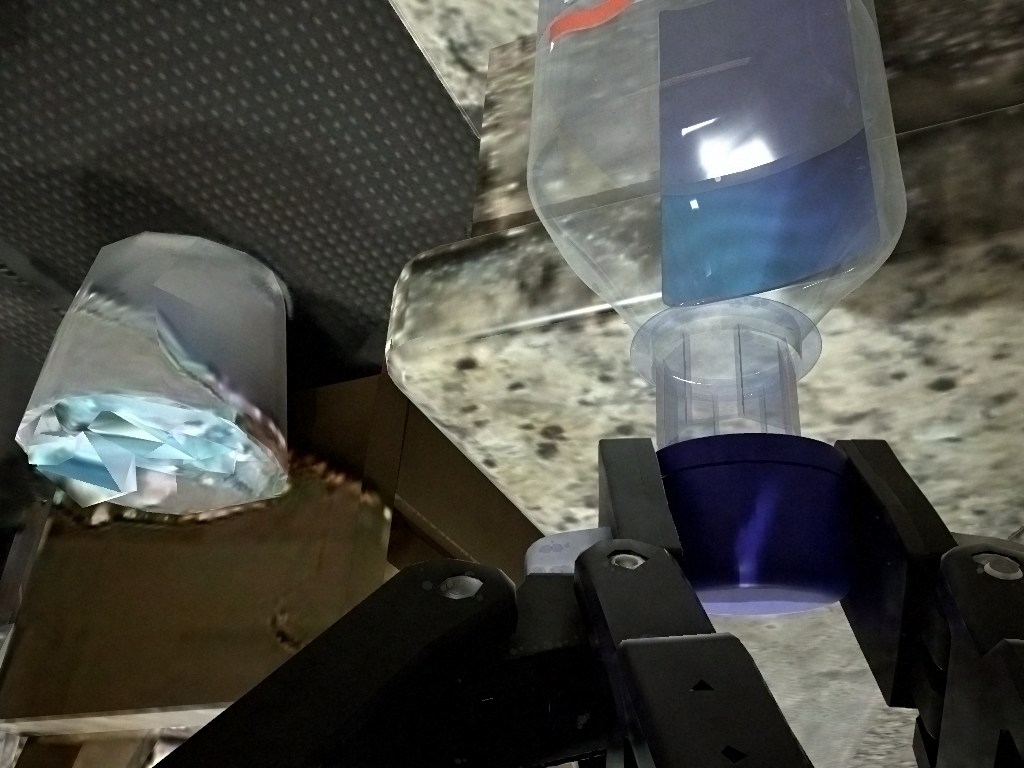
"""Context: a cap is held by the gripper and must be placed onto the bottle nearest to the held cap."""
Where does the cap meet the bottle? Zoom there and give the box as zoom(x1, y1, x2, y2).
zoom(520, 280, 980, 740)
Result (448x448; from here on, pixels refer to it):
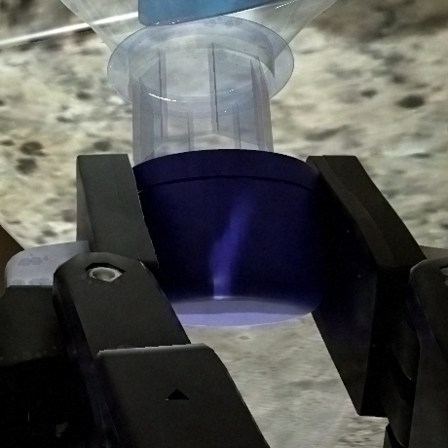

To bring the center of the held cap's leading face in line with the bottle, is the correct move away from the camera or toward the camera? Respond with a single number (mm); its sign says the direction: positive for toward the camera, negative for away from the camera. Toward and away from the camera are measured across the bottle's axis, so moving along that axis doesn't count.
-14

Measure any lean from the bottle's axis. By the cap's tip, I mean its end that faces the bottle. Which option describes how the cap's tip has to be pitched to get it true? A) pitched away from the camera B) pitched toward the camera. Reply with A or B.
A

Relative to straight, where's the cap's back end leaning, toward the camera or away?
It's leaning away from the camera.
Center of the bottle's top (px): (203, 164)
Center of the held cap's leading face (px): (217, 178)
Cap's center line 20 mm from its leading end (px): (223, 309)
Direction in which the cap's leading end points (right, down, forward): [0.03, -0.93, 0.36]
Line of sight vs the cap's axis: 73°
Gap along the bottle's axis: 10 mm
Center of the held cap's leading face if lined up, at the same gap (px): (206, 219)
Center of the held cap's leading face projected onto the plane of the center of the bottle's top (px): (213, 121)
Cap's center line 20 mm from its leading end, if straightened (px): (224, 303)
